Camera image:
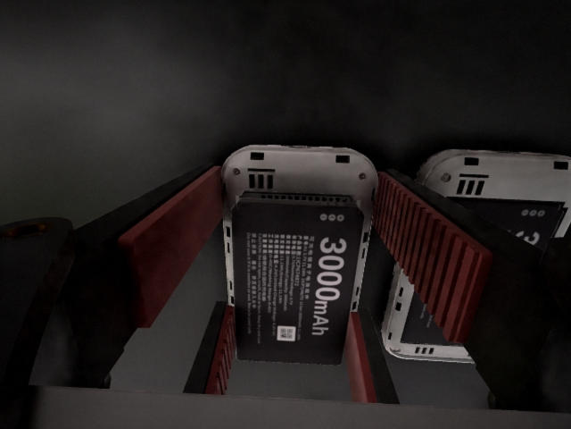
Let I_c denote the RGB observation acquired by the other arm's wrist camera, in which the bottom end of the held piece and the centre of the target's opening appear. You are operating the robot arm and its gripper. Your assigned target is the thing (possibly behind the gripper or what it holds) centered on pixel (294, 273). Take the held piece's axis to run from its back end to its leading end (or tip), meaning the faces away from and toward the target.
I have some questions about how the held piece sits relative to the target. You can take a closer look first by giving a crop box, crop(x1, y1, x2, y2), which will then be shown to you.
crop(110, 110, 410, 410)
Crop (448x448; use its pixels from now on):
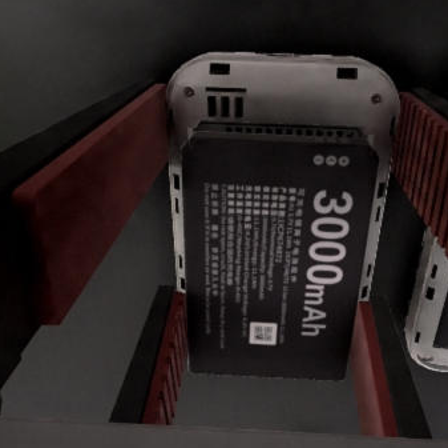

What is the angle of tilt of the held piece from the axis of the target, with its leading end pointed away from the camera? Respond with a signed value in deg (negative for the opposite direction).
2

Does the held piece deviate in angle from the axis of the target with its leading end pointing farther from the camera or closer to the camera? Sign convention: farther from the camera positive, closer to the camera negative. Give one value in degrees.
2

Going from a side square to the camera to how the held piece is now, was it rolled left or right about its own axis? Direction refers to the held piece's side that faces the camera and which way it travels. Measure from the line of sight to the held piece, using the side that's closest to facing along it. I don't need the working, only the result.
right

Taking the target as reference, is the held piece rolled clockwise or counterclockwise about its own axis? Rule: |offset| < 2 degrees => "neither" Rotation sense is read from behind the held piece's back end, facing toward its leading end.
neither

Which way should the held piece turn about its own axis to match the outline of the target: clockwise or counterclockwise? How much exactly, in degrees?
1 degree counterclockwise

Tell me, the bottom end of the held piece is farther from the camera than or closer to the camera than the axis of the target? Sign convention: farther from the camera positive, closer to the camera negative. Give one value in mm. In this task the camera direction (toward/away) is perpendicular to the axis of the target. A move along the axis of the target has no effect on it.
0

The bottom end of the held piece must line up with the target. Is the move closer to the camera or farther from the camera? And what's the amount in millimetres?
0 mm
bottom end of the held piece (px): (273, 260)
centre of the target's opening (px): (275, 244)
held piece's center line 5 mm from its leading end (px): (273, 271)
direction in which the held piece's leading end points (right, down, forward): [0.03, -0.37, 0.93]
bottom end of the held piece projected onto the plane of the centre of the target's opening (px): (273, 244)
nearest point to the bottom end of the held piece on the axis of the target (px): (274, 260)
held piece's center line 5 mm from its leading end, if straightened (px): (272, 271)
